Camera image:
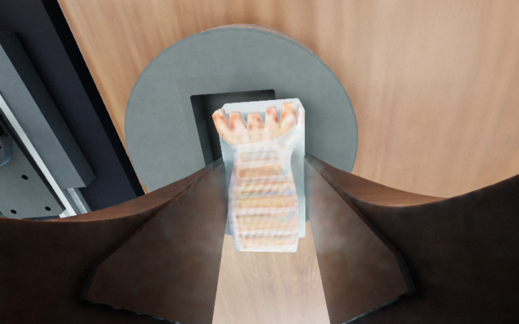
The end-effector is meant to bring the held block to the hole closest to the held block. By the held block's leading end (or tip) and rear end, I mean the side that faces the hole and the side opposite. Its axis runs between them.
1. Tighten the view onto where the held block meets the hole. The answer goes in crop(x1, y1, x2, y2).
crop(100, 50, 340, 290)
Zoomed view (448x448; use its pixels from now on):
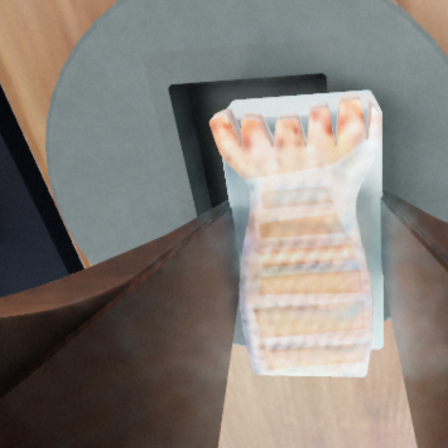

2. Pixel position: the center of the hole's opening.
(262, 199)

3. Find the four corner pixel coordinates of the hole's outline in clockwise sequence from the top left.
(167, 84), (326, 72), (337, 289), (214, 294)

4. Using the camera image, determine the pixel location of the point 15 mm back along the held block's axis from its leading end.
(309, 234)

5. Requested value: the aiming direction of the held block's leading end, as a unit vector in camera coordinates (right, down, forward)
[0.04, -0.42, 0.91]

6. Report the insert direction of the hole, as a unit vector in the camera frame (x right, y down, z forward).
[0.03, -0.51, 0.86]

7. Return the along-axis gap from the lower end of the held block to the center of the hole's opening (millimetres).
5.6 mm

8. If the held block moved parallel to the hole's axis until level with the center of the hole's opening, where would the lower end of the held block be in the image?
(310, 201)

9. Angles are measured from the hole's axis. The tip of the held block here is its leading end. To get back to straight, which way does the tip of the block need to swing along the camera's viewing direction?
Toward the camera

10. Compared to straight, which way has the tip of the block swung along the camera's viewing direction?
Away from the camera

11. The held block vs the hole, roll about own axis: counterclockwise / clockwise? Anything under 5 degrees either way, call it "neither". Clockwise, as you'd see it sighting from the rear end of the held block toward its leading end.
neither
